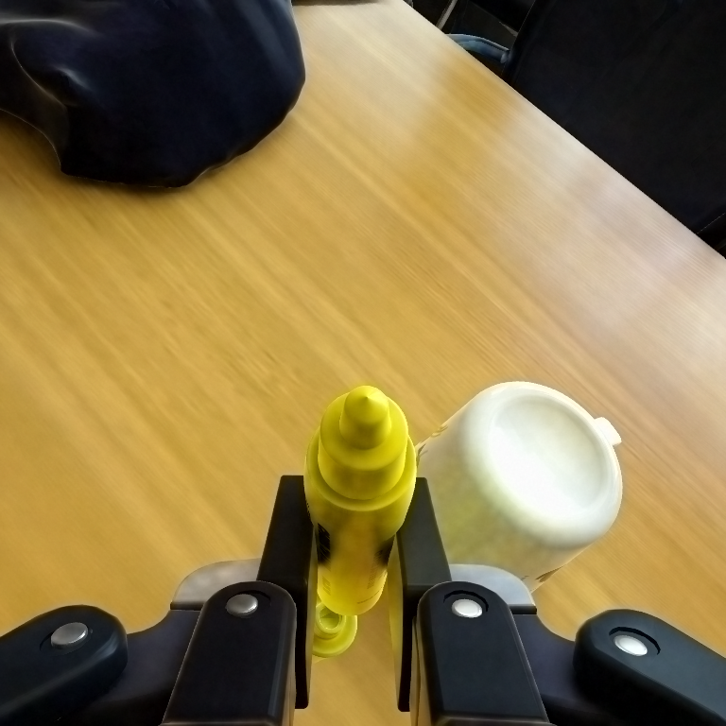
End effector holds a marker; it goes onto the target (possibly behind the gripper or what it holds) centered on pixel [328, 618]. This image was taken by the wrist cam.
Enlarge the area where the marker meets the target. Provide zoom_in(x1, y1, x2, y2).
zoom_in(300, 520, 430, 650)
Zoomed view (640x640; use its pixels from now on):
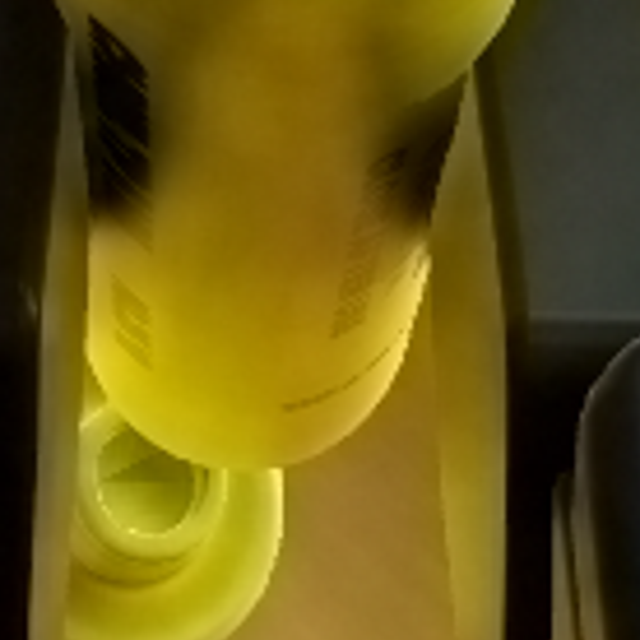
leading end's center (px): (244, 298)
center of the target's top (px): (143, 482)
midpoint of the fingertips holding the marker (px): (271, 9)
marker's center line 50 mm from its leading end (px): (268, 60)
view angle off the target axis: 18 degrees
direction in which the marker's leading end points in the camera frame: [-0.04, 0.50, 0.87]
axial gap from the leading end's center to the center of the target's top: 10.4 mm
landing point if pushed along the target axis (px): (195, 345)
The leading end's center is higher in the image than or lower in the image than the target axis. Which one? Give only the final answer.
higher
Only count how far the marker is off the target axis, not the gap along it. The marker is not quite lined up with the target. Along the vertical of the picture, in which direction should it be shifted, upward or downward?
Downward
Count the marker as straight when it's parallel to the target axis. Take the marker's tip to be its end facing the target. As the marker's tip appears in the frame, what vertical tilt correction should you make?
Tip tilted down
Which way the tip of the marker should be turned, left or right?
It should be turned to the left.
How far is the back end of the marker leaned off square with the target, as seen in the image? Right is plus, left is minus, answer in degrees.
-15°
